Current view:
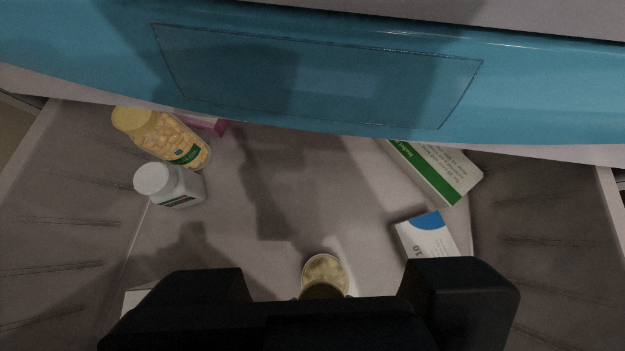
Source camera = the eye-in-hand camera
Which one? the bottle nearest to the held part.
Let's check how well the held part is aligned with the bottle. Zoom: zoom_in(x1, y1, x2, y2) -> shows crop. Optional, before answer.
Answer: zoom_in(250, 220, 370, 340)
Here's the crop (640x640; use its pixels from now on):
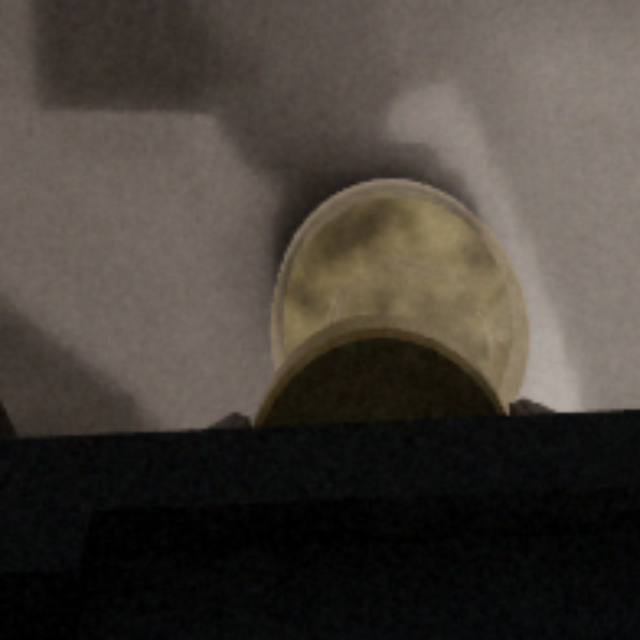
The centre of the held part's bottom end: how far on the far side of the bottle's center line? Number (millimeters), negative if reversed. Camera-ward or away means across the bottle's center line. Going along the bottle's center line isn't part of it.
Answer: 5
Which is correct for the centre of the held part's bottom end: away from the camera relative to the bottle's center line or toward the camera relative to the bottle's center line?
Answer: Away
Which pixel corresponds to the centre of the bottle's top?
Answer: [412, 364]
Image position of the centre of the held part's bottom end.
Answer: [381, 460]
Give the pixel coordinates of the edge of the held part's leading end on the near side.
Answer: [348, 317]
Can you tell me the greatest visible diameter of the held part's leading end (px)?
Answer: 306 px
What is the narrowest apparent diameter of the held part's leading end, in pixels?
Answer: 264 px
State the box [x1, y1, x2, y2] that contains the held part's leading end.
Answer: [248, 313, 513, 619]
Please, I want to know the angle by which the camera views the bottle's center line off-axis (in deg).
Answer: 14 degrees
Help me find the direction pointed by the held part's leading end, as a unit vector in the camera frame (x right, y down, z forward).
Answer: [0.01, 0.30, 0.95]
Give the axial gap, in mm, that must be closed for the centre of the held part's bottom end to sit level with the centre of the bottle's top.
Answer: Unclear when looking along the axis: about 18 to 38 mm. A look from the side would help.
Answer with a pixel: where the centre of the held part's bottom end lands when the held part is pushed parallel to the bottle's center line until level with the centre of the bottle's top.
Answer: [373, 412]
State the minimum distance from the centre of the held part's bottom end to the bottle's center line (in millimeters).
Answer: 9 mm
